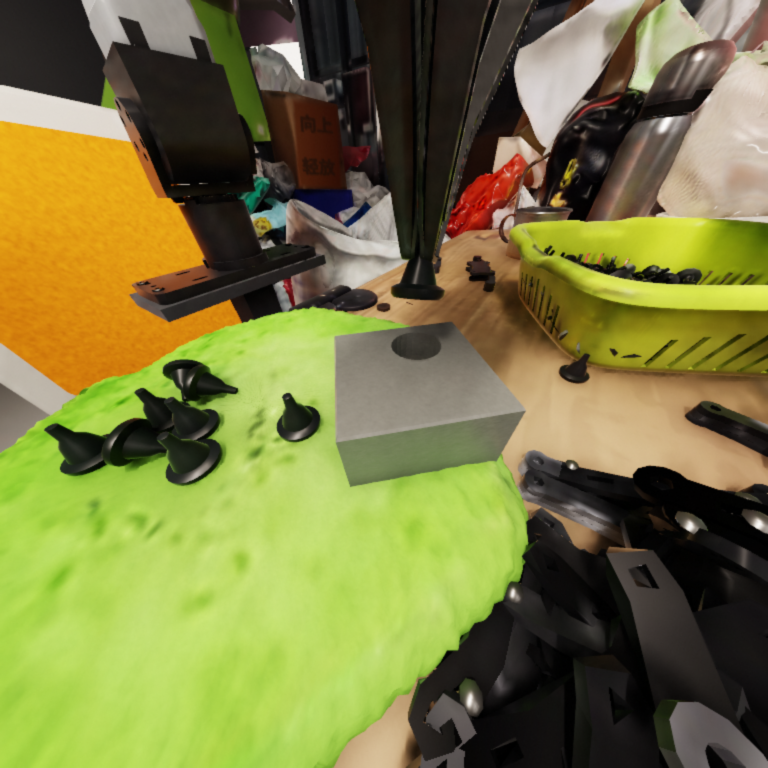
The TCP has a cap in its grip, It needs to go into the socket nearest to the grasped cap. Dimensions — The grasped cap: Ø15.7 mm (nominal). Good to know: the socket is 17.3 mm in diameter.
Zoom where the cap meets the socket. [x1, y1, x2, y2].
[320, 230, 500, 410]
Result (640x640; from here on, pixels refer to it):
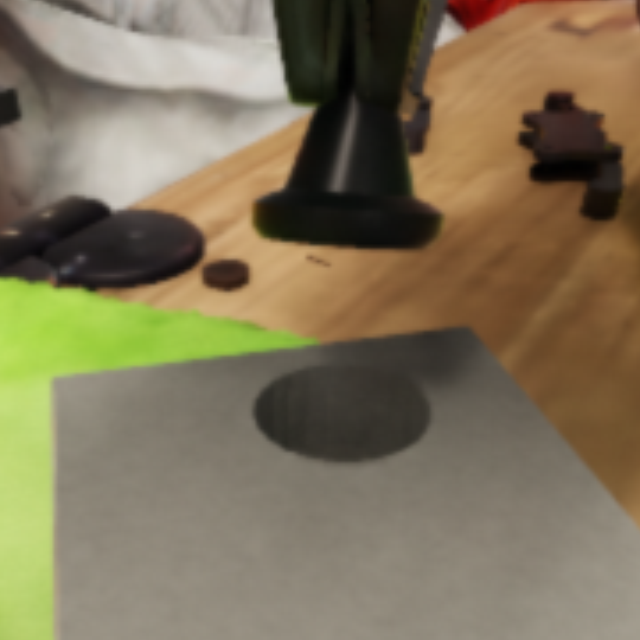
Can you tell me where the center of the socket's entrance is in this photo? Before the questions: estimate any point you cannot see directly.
(341, 409)
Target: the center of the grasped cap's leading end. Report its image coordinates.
(343, 242)
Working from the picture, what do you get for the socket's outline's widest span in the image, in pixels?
179 px
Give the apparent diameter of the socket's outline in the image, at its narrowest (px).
97 px
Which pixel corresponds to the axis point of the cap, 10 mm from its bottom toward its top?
(358, 107)
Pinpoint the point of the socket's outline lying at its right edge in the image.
(431, 412)
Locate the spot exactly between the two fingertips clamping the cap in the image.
(366, 79)
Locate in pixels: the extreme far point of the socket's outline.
(343, 364)
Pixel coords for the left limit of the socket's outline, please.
(253, 406)
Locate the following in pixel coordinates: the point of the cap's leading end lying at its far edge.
(342, 236)
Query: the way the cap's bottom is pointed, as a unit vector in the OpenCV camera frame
[-0.06, 0.91, 0.41]
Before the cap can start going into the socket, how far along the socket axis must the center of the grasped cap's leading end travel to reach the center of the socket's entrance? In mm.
17 mm
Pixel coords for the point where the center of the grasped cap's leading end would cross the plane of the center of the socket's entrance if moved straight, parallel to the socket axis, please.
(334, 412)
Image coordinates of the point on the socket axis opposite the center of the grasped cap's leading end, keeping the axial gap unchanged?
(352, 239)
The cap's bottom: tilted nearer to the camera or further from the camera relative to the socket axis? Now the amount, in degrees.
nearer, 19°
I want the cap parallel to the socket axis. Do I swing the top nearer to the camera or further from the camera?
nearer
